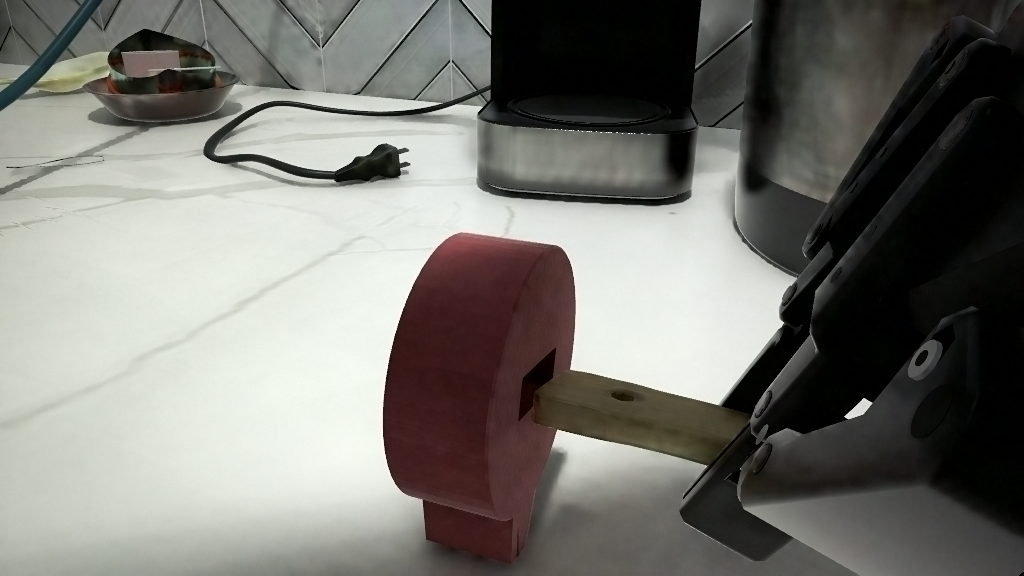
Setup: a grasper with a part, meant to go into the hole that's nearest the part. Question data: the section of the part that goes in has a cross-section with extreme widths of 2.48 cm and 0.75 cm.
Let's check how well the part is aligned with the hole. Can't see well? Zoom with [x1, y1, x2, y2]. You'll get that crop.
[500, 240, 750, 490]
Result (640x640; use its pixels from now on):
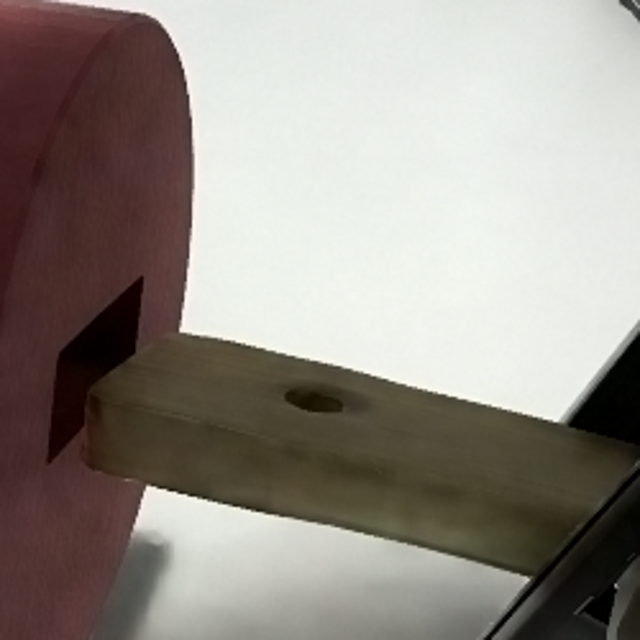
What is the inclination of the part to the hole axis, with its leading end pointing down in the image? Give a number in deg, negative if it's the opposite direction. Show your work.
Leading end at (121, 392)
30 mm back along its center line: (420, 461)
If it were straight, that would be at (424, 456)
The difference has a component of 6.1 px down in the image
At about 10.77 px/mm, that's 6.1 / 10.77 = 0.6 mm
Its tail end leans asin(0.6 / 30) = 1° that way, so its leading end points up in the image
=> -1
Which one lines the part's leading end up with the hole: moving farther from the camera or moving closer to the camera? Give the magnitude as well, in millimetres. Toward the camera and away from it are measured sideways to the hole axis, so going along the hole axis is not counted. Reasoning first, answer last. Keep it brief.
Leading end at (121, 392), hole at (98, 363)
Gap along the axis ≈ 2.3 mm
Pushed straight in, it lands at (99, 388)
Its miss has a component of 5.8 px farther from the camera
Scale that way ≈ 2.55 px/mm
Offset = 5.8 / 2.55 = 2.3 mm
=> 2.3 mm closer
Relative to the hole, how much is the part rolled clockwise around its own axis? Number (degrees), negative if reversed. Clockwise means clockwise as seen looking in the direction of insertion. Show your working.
Across its leading end, its midline runs from (118, 428) to (125, 356)
Matched to the hole, that would run from (118, 428) to (124, 357)
So it's rolled about 1° clockwise
=> 1
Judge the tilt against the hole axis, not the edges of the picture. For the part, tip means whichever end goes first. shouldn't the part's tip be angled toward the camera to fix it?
yes
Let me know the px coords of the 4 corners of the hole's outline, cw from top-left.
(56, 353), (144, 271), (133, 372), (46, 467)
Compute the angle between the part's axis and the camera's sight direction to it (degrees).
72
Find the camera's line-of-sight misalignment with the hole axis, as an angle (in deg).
75
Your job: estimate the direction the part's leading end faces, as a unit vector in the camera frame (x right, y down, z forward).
[-0.91, -0.16, 0.39]
